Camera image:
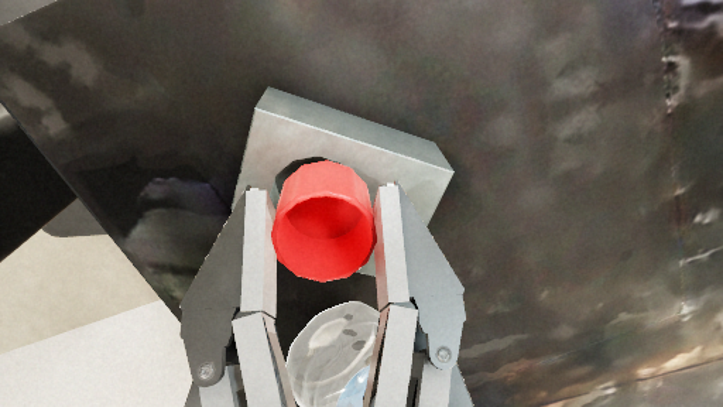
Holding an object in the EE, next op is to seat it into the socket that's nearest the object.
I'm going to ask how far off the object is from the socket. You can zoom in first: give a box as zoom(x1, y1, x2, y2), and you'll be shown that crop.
zoom(270, 100, 480, 310)
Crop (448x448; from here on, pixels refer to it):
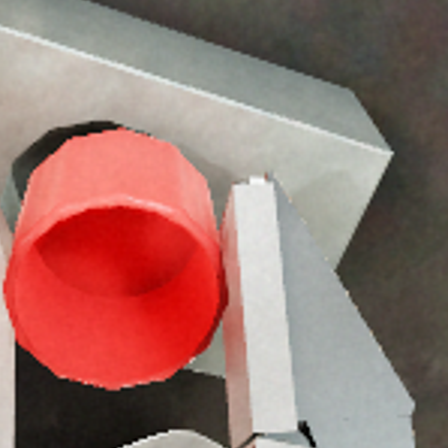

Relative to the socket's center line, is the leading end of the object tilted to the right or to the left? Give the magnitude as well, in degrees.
1 degree left

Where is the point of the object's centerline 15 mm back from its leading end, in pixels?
(118, 256)

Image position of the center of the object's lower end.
(118, 218)

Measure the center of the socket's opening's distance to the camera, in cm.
16.0 cm

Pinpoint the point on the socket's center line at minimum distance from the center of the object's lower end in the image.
(98, 219)

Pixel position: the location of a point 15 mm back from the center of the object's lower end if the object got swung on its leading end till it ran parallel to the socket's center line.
(117, 260)

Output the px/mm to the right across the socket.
5.3

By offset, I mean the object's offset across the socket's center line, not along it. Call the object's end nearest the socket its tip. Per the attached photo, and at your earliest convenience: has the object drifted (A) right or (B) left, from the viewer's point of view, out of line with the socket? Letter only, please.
A

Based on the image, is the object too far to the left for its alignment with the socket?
No

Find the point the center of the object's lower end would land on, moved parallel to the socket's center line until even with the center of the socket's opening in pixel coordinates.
(118, 210)

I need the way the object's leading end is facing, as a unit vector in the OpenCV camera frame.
[-0.08, -0.43, 0.90]

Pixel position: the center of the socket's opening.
(98, 211)
